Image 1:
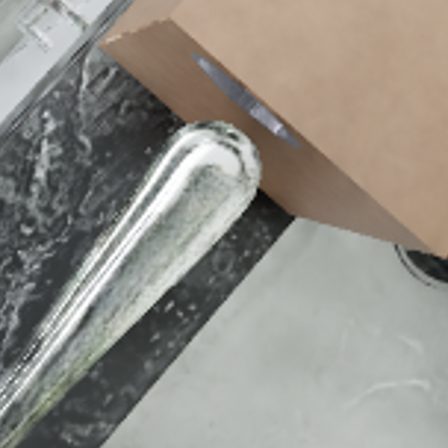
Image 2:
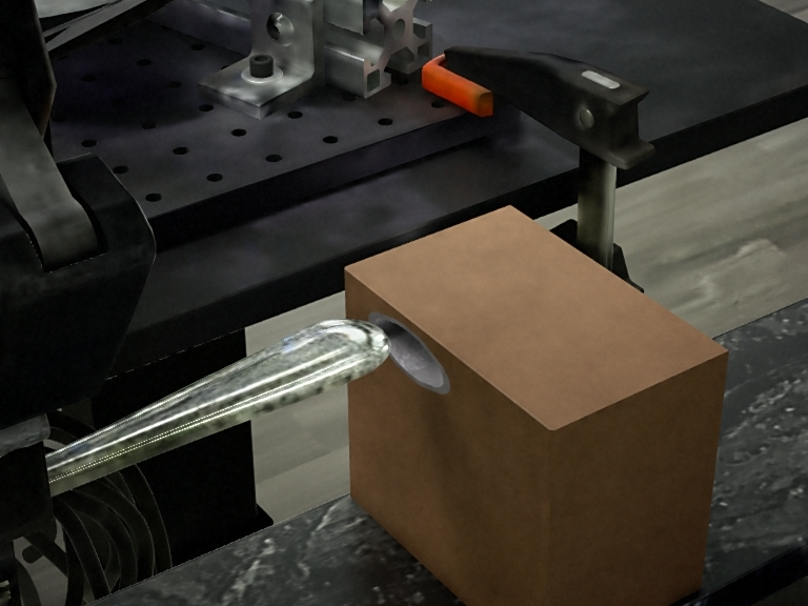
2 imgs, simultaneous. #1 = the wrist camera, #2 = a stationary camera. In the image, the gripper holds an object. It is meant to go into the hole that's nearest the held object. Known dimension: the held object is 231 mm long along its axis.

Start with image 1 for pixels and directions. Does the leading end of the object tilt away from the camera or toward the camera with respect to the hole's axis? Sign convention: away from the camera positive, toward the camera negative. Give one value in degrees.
-1

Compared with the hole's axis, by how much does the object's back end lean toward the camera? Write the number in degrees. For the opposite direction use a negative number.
-1

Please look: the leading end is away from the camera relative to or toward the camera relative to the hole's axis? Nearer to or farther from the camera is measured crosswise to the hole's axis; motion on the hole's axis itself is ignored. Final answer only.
Toward

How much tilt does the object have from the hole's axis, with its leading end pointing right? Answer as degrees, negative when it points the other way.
0
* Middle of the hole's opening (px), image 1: (244, 100)
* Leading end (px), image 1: (243, 134)
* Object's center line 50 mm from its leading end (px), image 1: (91, 311)
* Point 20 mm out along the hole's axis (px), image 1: (188, 166)
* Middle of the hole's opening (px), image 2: (408, 352)
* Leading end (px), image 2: (381, 332)
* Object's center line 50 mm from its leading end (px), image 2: (191, 413)
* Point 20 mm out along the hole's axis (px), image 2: (337, 381)
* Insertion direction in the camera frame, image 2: [0.82, -0.32, 0.48]
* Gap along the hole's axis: 9 mm
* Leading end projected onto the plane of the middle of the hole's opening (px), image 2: (411, 319)
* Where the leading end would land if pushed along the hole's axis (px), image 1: (268, 104)

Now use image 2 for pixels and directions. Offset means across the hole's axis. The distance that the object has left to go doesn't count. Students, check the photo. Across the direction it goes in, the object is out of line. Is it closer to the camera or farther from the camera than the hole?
Closer

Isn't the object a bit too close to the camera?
Yes
